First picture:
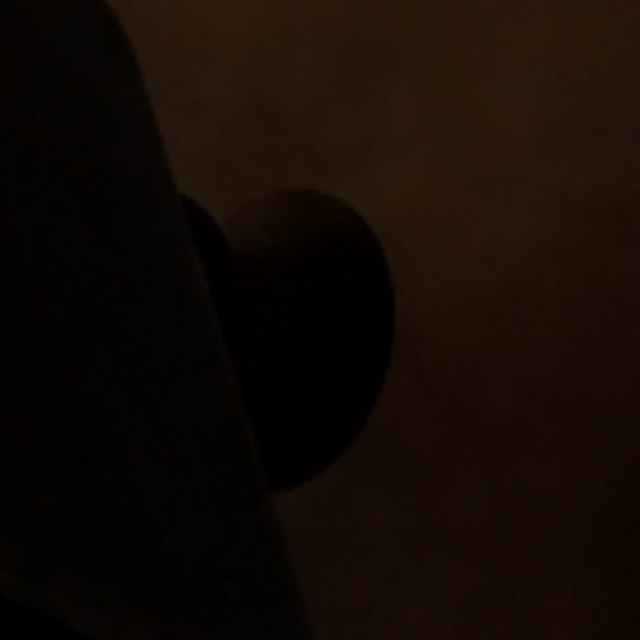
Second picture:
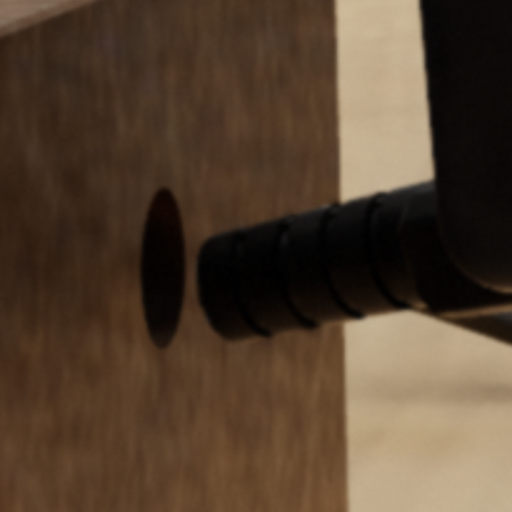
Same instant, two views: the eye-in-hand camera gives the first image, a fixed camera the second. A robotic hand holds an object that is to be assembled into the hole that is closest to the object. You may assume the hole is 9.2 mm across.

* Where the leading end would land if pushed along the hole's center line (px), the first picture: (216, 316)
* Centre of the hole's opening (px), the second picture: (163, 268)
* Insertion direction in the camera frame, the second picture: [-0.94, -0.01, 0.34]
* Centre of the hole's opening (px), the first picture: (274, 338)

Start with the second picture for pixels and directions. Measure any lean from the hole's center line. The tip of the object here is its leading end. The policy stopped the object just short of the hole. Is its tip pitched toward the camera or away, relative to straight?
Its tip is pitched away from the camera.

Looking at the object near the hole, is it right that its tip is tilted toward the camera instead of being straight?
No
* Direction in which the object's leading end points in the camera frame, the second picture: [-0.81, 0.21, 0.55]

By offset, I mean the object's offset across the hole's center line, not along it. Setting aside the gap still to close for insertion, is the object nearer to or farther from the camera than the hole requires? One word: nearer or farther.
farther

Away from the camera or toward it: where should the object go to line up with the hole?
Toward it
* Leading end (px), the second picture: (220, 290)
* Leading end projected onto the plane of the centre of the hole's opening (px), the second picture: (174, 289)
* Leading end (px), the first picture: (150, 292)
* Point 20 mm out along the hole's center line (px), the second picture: (507, 273)

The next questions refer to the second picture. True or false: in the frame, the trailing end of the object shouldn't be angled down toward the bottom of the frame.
False

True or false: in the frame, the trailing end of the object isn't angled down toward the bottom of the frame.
True
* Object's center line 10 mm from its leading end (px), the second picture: (371, 255)
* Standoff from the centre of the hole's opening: 2.7 mm
